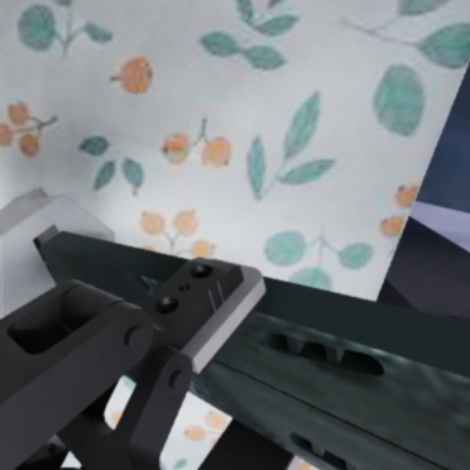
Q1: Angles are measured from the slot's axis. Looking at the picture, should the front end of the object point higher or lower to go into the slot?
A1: lower
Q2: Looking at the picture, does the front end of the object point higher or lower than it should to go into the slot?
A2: higher
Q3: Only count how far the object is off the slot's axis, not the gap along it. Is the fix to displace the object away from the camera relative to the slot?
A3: Yes
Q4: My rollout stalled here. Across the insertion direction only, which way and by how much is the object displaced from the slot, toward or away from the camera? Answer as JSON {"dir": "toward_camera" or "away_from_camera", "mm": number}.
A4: {"dir": "toward_camera", "mm": 3.1}
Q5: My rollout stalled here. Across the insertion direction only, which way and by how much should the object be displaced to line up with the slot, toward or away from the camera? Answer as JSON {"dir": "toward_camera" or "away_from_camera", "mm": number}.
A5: {"dir": "away_from_camera", "mm": 3.1}
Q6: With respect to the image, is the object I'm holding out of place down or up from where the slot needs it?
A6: down
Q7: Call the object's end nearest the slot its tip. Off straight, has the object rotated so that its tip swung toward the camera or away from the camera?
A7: Away from the camera
